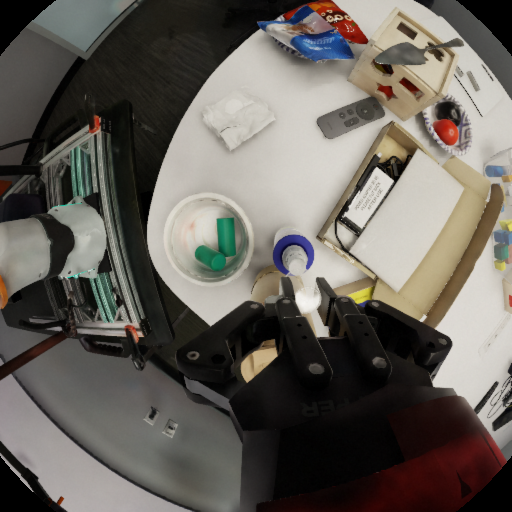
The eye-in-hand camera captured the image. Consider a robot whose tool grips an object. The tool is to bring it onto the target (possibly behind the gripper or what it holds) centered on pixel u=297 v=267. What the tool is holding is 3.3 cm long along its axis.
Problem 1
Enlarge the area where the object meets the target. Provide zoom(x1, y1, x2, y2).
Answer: zoom(240, 240, 340, 340)
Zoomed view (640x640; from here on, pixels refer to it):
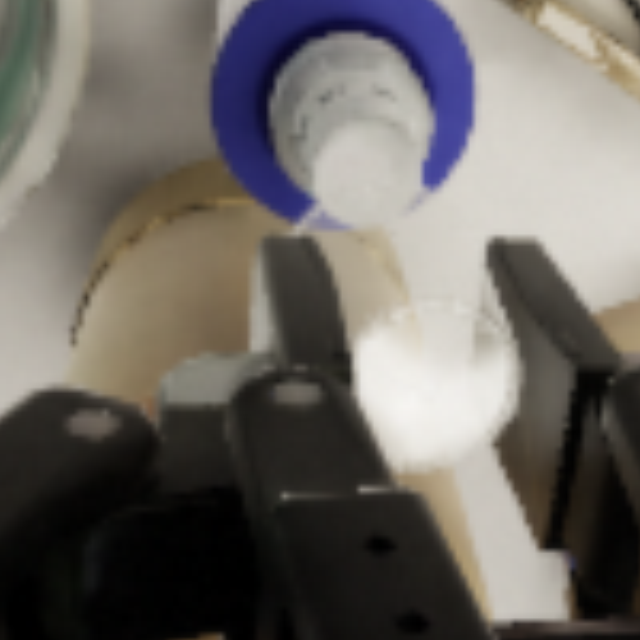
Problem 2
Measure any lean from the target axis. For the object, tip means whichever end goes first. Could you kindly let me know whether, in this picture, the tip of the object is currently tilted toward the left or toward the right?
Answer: The tip is tilted toward the left.
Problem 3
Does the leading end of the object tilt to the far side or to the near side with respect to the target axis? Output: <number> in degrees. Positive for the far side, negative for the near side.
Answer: -2
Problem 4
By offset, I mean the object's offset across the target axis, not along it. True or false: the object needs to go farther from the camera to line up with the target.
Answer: False
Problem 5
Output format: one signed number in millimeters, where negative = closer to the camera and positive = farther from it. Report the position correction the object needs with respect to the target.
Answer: -4.5
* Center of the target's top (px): (366, 173)
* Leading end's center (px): (379, 281)
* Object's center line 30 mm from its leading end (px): (423, 376)
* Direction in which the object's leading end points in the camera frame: [0.02, -0.23, 0.97]
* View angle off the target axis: 16°
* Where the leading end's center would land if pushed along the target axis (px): (359, 205)
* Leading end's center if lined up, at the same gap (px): (388, 245)
